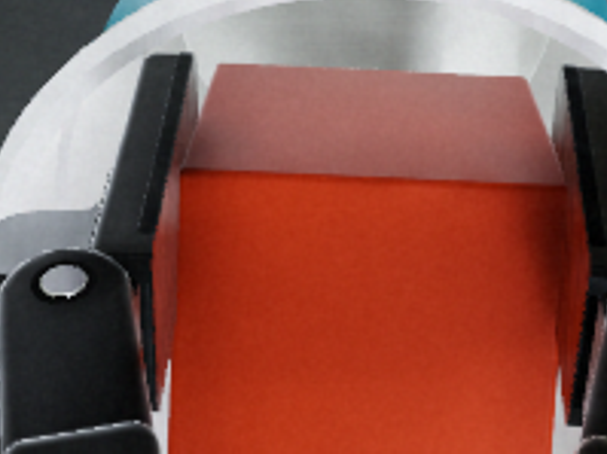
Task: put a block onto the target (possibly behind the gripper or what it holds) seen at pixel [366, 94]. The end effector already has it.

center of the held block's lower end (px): [364, 216]
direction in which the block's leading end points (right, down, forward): [-0.02, -0.14, 0.99]
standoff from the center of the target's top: 26.2 mm
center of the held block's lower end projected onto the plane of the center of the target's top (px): [365, 102]
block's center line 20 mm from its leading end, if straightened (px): [364, 322]
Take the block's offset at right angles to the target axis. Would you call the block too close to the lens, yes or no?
No
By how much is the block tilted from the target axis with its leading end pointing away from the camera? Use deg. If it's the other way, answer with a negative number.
20
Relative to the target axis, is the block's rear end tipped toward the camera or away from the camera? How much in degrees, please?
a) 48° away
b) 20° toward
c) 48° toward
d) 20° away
b
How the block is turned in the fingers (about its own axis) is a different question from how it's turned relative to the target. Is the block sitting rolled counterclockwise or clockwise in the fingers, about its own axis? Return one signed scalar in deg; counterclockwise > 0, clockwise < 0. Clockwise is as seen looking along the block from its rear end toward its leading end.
0
